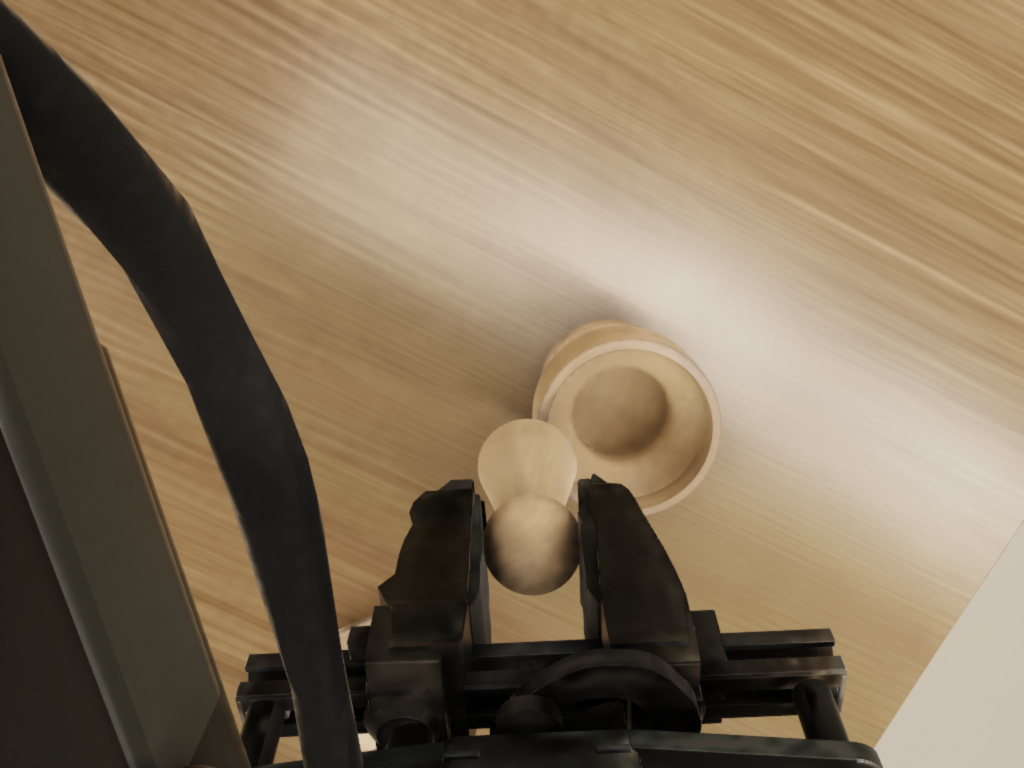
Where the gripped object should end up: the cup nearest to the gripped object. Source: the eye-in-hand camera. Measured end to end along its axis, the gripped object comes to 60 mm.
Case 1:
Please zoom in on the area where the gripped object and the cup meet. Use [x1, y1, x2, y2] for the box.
[310, 160, 850, 700]
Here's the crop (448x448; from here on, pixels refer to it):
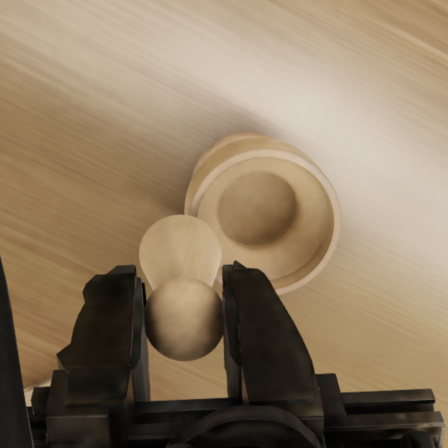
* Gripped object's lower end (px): (180, 253)
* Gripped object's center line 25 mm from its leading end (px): (182, 283)

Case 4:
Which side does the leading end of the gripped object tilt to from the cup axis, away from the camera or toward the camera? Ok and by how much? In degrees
Toward, 1°
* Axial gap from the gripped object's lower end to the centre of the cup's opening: 5 mm
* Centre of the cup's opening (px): (264, 224)
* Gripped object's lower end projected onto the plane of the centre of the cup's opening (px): (179, 249)
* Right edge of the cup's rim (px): (332, 208)
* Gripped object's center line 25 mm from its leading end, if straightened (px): (181, 281)
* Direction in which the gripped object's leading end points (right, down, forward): [-0.01, -0.23, 0.97]
